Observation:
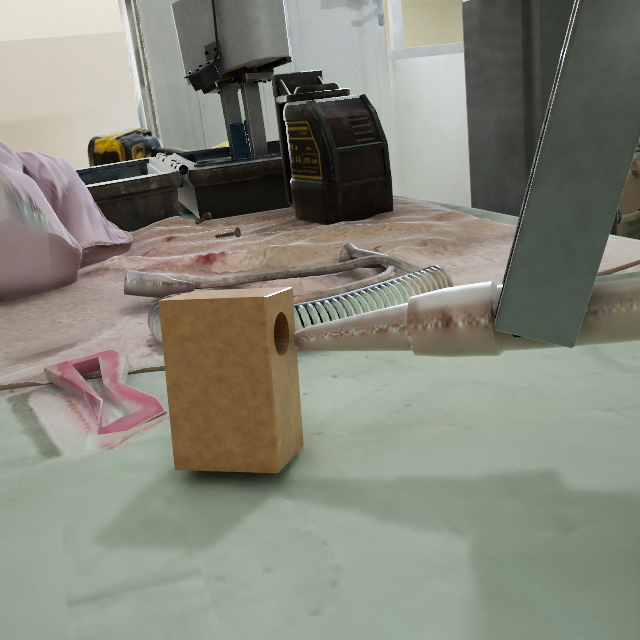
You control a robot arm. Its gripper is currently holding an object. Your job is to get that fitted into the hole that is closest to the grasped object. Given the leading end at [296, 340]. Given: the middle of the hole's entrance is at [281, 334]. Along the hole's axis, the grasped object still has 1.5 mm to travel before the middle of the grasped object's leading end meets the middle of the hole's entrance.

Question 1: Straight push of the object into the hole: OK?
No. Swing the object's tail end 5° down in the image and 4° away from the camera, pivoting on its leading end. Move the object 2 mm up in the image and 9 mm toward the camera. Then guide it straight in.
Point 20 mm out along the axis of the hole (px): [350, 332]
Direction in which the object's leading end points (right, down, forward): [-0.94, 0.12, 0.32]
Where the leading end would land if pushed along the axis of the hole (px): [291, 340]
